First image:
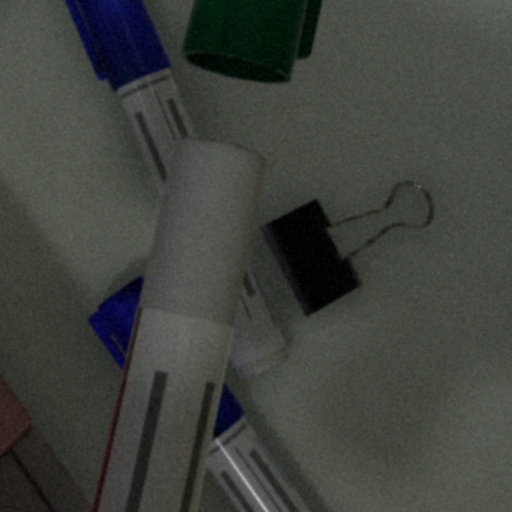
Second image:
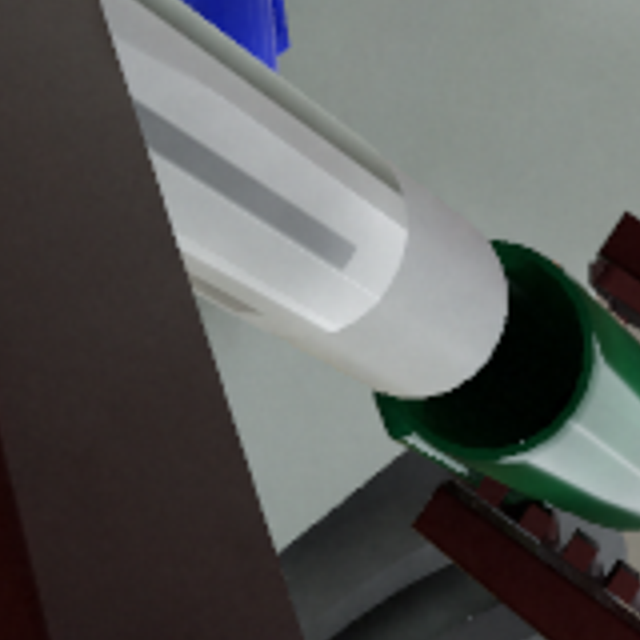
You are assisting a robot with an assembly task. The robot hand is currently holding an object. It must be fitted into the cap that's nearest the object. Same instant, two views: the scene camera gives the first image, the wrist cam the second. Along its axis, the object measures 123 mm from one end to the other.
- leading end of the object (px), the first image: [222, 147]
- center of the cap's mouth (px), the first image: [235, 67]
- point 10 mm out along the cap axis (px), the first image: [220, 136]
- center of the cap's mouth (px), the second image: [485, 348]
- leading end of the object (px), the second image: [417, 303]
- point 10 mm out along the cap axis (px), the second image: [446, 320]
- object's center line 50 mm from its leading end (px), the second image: [149, 129]
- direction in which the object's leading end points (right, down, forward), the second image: [0.42, 0.36, 0.83]
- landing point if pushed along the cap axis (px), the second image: [462, 334]
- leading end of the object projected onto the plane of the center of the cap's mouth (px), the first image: [239, 71]
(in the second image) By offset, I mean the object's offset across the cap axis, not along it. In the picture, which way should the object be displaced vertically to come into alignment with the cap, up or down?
Down
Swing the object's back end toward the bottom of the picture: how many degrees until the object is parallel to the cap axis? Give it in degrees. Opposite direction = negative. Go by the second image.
-1
